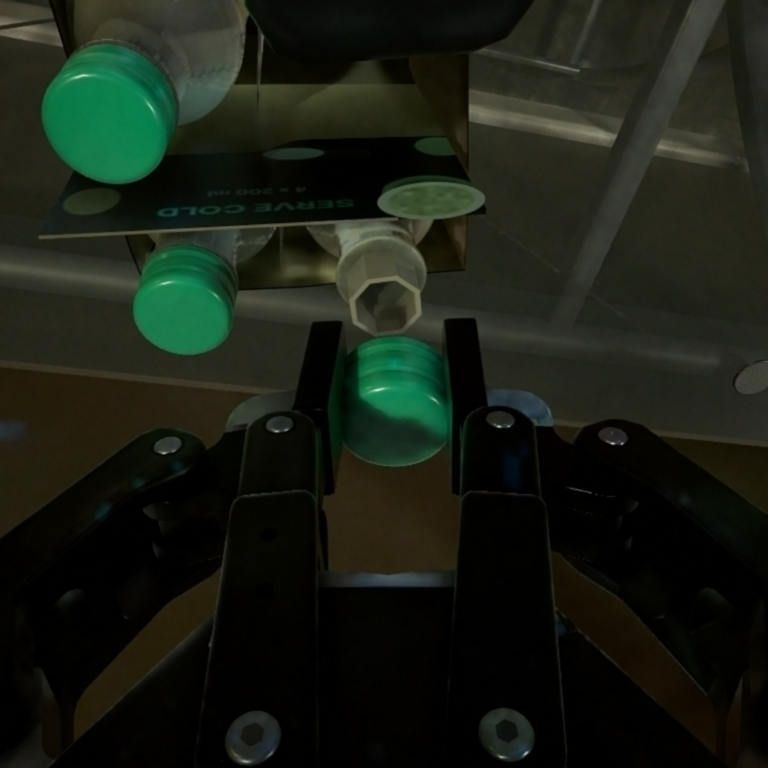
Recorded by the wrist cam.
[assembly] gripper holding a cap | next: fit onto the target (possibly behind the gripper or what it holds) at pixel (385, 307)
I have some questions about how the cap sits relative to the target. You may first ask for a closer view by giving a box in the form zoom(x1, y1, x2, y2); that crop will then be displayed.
zoom(270, 210, 560, 500)
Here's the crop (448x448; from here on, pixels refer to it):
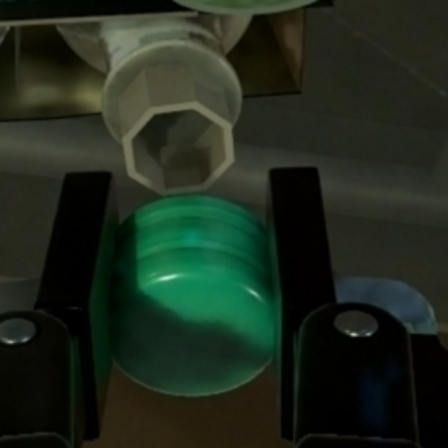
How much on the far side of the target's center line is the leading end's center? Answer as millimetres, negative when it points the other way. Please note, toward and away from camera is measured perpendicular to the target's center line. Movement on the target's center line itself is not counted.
-3.1
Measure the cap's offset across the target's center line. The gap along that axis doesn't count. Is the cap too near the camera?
Yes
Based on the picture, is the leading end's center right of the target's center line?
No
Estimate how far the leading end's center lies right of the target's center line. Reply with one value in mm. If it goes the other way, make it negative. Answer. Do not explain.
-0.7
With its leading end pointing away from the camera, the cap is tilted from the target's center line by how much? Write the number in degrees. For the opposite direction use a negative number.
1
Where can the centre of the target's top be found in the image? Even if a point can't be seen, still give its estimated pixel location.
[179, 150]
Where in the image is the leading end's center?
[191, 261]
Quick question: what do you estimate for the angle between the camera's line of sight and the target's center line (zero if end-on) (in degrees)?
35
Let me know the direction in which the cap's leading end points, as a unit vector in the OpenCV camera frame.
[0.01, -0.66, 0.75]
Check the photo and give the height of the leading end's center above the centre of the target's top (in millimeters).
33.0
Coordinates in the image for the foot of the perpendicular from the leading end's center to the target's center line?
[198, 275]
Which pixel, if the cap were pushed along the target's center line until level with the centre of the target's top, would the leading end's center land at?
[172, 136]
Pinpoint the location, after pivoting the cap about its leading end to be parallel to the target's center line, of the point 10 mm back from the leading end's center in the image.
[198, 307]
